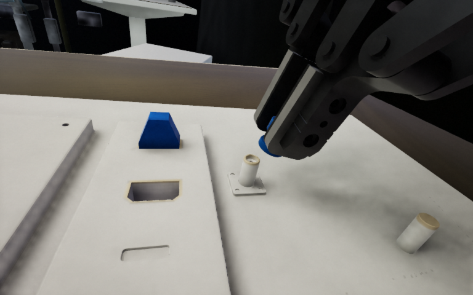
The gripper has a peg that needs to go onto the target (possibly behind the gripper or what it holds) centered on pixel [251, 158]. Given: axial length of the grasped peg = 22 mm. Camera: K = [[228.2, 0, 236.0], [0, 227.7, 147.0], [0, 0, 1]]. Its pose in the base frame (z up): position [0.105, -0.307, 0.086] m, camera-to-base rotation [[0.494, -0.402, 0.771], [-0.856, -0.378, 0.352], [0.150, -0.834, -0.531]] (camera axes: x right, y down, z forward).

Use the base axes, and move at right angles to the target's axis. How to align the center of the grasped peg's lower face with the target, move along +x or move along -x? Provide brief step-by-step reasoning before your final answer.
Move right ≈ -7.5 mm, along [0.29, -0.96, 0.00]
Move to the far side ≈ -6.0 mm, along [0.96, 0.29, 0.00]
x: -7.5 × 0.29 + -6.0 × 0.96 = -7.9 mm
Answer: -x
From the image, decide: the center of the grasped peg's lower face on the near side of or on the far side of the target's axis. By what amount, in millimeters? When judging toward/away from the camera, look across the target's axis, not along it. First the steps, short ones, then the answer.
Leading end at (270, 148), target at (251, 158)
Gap along the axis ≈ 4.4 mm
Pushed straight on, it lands at (268, 155)
Its miss has a component of 6.6 px to the far side
Scale that way ≈ 1.1 px/mm
Offset = 6.6 / 1.1 = 6.0 mm
Answer: Far side, 6.0 mm
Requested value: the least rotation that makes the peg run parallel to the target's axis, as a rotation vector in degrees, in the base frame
[-13, -6, 0]
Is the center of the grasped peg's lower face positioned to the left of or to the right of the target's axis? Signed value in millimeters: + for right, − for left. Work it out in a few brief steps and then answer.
Leading end at (270, 148), target at (251, 158)
Gap along the axis ≈ 4.4 mm
Pushed straight on, it lands at (268, 155)
Its miss has a component of 15.1 px right
Scale that way ≈ 2.02 px/mm
Offset = 15.1 / 2.02 = 7.5 mm
Answer: 7.5
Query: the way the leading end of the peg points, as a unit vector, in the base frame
[-0.11, 0.23, -0.97]
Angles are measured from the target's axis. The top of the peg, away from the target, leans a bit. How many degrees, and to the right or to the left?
14° to the right
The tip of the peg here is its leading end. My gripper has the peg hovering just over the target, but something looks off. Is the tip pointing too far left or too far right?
Too far left.
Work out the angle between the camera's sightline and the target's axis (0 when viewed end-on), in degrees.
56°
